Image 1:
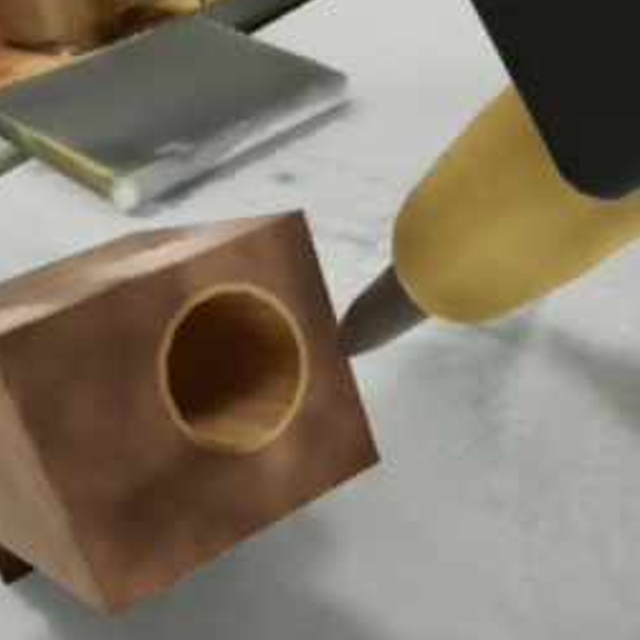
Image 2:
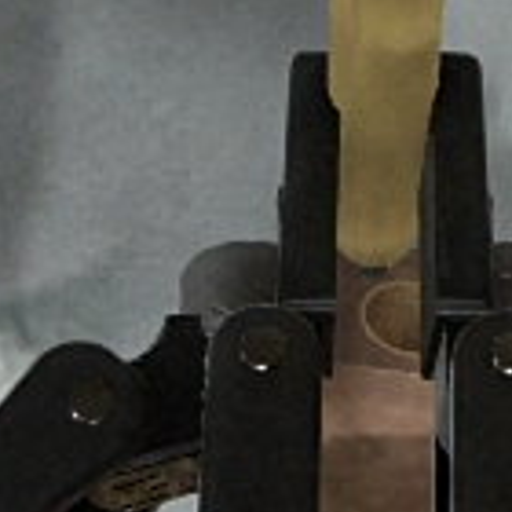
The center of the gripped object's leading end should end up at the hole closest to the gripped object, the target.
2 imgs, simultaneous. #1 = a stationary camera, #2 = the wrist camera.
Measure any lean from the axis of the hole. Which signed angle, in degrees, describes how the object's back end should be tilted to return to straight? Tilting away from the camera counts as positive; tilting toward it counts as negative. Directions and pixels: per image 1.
+4°

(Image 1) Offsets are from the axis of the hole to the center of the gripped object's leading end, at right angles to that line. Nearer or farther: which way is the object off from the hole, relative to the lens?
Farther

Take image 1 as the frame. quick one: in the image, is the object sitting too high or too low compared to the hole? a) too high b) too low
a

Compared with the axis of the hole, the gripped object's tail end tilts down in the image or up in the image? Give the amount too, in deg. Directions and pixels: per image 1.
up, 25°
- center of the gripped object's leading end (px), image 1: (346, 342)
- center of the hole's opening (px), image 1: (236, 369)
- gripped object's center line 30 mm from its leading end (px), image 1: (525, 200)
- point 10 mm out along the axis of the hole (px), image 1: (283, 374)
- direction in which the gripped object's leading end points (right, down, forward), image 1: [-0.51, 0.27, 0.82]
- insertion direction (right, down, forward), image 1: [-0.58, -0.16, 0.80]
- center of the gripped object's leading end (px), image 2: (372, 274)
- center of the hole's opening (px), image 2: (411, 317)
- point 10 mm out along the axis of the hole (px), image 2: (422, 279)
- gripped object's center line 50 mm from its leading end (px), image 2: (379, 136)
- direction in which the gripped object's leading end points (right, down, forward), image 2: [-0.01, 0.42, 0.91]
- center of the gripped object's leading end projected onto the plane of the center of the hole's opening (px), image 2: (363, 311)
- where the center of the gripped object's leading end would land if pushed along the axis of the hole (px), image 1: (298, 339)

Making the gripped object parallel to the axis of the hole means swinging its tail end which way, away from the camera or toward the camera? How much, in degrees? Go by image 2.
away, 25°
